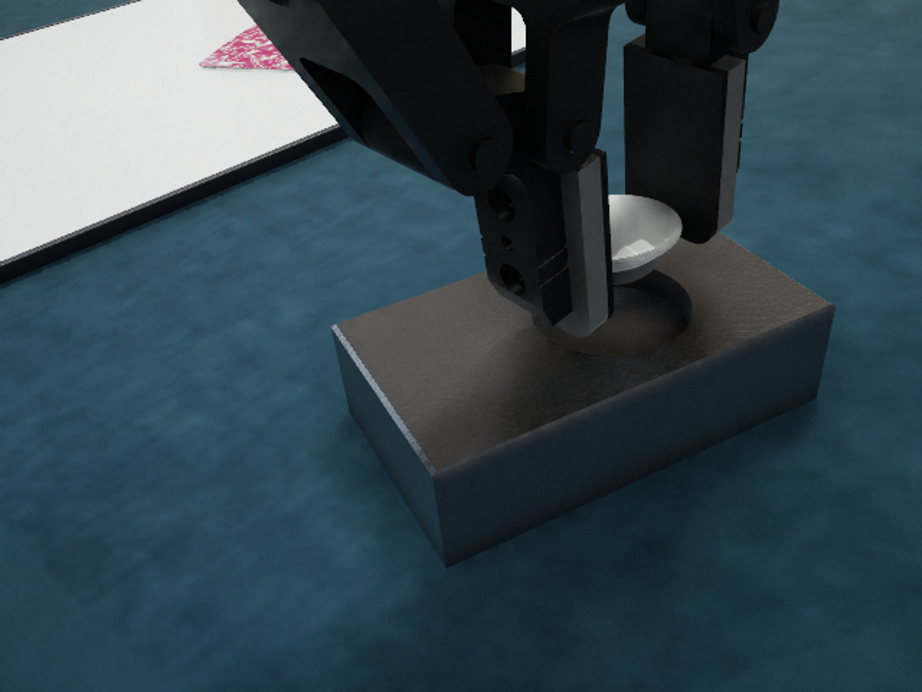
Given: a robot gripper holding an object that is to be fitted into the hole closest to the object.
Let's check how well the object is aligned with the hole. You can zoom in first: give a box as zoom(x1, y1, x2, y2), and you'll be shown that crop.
zoom(430, 160, 710, 440)
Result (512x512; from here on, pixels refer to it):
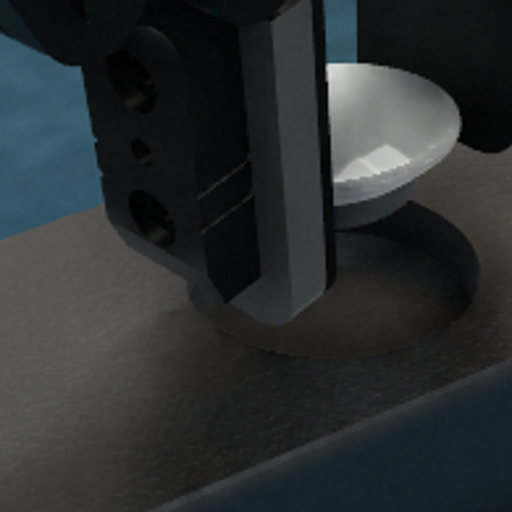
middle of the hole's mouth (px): [329, 266]
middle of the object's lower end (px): [327, 185]
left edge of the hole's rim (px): [182, 265]
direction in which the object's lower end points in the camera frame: [0.15, 0.82, 0.56]
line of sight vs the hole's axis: 55°
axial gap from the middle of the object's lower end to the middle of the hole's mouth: 9 mm
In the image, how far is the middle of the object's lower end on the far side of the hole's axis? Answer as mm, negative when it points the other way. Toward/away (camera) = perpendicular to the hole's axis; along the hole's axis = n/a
3
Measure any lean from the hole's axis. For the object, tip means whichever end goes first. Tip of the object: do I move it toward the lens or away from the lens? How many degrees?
Away from the lens, 3°
